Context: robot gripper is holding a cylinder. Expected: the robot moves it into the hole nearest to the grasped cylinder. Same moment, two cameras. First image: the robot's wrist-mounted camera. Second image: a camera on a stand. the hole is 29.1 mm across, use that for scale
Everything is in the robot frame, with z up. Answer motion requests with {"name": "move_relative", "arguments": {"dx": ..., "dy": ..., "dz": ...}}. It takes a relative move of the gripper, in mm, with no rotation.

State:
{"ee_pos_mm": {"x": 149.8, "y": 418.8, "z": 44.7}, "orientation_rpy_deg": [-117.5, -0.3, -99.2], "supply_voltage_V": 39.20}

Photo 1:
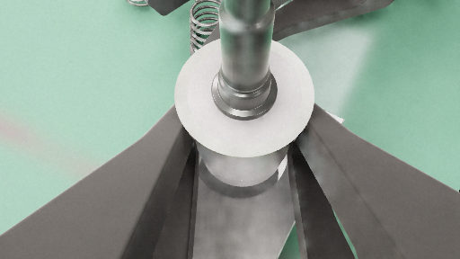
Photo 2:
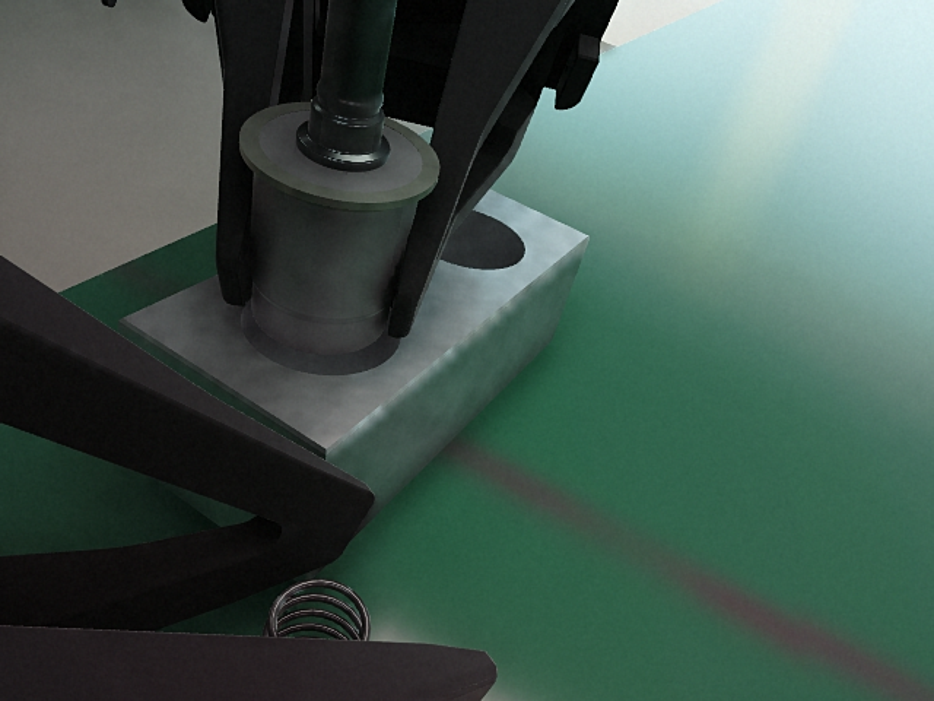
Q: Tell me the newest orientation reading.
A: [-117.5, -0.3, -99.2]
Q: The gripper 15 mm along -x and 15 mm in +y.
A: {"name": "move_relative", "arguments": {"dx": -15.0, "dy": 15.0, "dz": 0.0}}
